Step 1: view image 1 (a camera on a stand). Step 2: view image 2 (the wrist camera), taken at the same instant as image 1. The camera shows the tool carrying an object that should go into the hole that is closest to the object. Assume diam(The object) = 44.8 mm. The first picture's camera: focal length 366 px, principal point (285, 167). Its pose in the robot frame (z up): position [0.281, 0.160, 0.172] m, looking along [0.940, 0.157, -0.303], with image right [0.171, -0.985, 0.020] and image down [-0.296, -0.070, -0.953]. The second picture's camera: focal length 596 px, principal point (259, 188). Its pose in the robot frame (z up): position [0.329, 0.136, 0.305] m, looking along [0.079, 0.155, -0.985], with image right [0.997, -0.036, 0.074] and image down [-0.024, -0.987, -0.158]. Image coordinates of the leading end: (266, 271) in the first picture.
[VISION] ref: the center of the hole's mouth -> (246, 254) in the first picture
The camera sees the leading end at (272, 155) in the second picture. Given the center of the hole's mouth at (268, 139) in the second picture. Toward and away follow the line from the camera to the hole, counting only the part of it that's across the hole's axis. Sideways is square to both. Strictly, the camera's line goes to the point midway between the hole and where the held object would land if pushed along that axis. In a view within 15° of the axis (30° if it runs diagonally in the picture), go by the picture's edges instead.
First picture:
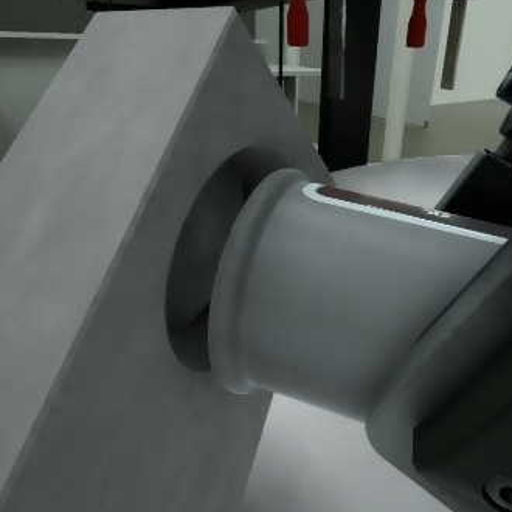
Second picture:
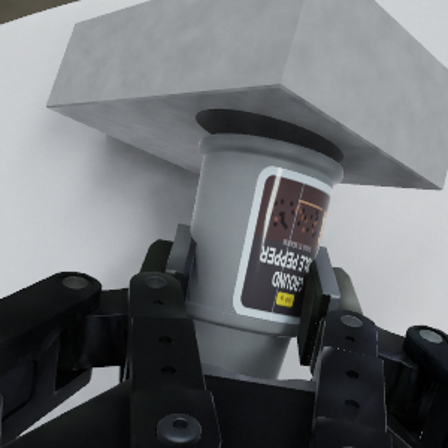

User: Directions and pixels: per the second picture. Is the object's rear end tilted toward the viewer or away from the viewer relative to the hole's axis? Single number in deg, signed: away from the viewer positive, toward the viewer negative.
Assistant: 1

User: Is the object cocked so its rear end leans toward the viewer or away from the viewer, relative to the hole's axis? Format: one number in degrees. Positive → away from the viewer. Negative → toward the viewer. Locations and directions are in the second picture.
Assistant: 1

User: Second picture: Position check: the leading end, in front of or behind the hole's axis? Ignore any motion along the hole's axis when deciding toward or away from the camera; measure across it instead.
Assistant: behind

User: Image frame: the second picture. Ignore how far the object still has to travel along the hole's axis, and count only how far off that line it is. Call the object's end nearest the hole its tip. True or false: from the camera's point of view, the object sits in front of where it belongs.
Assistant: False

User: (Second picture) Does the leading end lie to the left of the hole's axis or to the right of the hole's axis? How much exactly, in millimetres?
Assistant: right, 2 mm

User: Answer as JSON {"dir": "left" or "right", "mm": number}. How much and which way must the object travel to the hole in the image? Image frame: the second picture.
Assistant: {"dir": "left", "mm": 2}

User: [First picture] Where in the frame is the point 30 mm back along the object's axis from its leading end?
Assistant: (413, 315)

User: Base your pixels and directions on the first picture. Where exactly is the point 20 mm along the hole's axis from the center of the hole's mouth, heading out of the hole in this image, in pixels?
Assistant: (338, 282)

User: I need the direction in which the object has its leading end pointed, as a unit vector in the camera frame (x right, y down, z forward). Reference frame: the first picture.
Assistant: [-0.91, -0.16, 0.38]

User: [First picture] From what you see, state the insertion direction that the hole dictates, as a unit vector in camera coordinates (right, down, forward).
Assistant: [-0.89, -0.16, 0.43]

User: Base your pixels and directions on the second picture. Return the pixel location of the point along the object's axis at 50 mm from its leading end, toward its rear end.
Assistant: (235, 317)

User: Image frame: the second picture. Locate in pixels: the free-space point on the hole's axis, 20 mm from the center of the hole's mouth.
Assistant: (250, 202)

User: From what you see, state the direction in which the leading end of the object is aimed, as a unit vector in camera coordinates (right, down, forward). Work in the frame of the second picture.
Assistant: [0.22, -0.96, 0.15]

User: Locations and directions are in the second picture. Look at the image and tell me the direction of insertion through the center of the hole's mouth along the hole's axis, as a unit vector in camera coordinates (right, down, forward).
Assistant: [0.27, -0.95, 0.17]

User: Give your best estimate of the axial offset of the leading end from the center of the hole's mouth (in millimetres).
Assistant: 3 mm

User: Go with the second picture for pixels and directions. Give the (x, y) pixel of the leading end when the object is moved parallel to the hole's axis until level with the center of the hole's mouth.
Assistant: (274, 144)

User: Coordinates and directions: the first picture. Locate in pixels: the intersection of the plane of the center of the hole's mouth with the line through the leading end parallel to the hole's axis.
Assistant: (253, 266)
